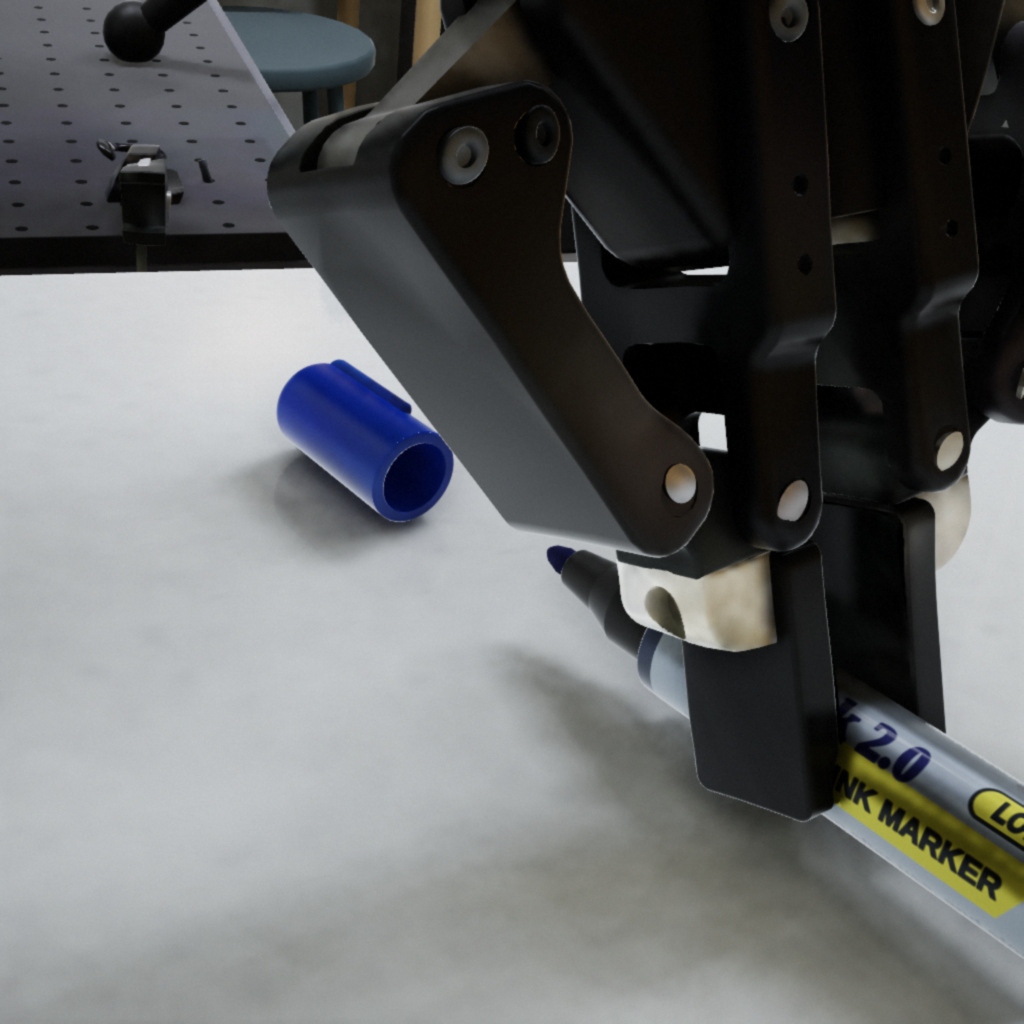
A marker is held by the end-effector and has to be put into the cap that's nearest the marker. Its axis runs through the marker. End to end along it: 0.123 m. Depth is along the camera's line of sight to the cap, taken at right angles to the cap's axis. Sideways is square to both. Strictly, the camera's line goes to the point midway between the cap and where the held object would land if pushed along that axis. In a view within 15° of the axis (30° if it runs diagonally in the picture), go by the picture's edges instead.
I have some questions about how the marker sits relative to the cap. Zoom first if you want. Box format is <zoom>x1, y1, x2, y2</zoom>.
<zoom>270, 270, 650, 650</zoom>
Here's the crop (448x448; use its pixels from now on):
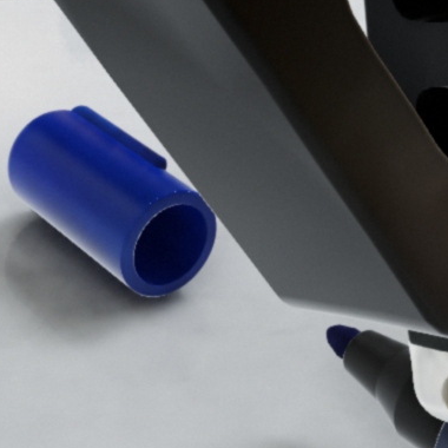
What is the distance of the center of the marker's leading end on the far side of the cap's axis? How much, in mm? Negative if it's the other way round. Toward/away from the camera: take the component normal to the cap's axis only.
0.2
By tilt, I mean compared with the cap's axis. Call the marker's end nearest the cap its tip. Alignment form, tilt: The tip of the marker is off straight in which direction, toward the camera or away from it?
The tip is off straight by 2° away from the camera.
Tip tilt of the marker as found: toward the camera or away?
As found, the tip is tilted 2° away from the camera.
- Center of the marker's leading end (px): (329, 330)
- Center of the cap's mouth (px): (170, 245)
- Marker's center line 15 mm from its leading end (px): (400, 378)
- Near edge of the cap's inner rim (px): (144, 226)
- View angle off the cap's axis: 46°
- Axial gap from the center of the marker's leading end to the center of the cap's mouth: 33.9 mm
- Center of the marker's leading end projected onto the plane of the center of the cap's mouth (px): (185, 226)
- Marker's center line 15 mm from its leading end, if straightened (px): (400, 381)
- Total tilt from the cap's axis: 2°
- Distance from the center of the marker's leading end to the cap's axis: 3.5 mm
